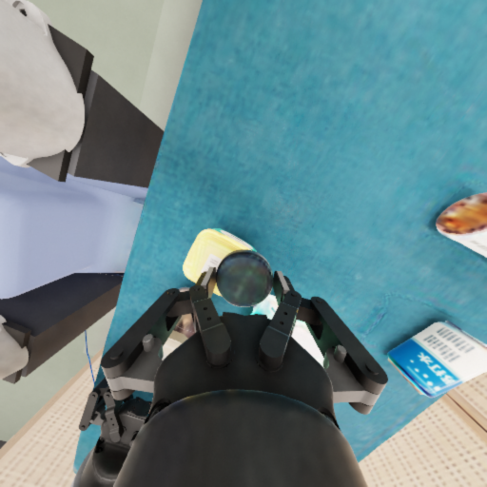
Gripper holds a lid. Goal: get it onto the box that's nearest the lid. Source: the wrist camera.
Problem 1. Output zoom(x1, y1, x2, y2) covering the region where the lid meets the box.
zoom(150, 150, 360, 360)
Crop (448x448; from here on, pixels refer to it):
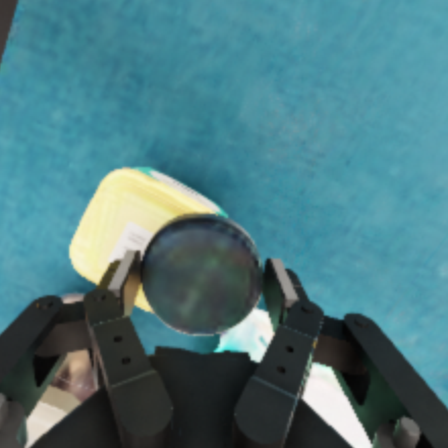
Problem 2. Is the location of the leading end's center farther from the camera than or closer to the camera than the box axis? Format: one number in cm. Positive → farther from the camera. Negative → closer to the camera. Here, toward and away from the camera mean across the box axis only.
0.1
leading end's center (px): [201, 269]
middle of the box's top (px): [152, 256]
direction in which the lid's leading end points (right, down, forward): [0.02, -0.24, 0.97]
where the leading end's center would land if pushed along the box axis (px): [201, 267]
